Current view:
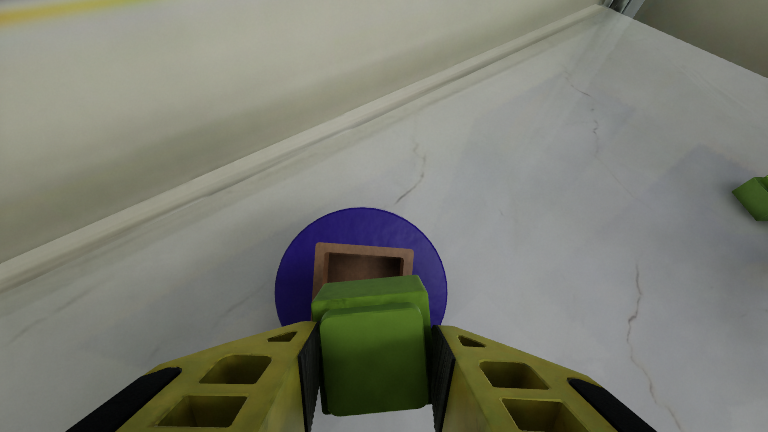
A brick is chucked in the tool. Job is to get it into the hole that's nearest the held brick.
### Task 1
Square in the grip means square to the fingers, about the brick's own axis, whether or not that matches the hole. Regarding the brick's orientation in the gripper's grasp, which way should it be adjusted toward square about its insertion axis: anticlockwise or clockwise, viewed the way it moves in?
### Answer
Clockwise
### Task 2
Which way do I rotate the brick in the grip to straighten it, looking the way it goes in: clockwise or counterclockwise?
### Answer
clockwise
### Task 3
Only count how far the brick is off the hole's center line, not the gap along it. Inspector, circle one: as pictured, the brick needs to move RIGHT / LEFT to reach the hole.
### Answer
Left
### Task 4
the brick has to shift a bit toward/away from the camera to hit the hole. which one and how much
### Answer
toward, 1.5 mm
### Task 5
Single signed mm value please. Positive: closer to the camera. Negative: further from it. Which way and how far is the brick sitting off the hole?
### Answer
-1.5
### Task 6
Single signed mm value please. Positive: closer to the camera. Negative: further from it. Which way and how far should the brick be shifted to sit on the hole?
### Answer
1.5
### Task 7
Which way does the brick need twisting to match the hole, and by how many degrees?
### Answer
Clockwise, 10°
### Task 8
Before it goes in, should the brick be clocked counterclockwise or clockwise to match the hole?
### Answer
clockwise
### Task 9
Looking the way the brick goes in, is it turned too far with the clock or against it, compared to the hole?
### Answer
Against it
